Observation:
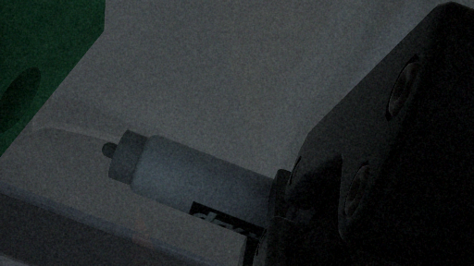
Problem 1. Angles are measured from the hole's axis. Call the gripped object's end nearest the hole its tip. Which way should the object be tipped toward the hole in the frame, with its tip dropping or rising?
rising
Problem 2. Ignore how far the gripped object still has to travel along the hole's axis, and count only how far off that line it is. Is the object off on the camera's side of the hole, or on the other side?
the other side
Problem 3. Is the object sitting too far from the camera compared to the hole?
Yes
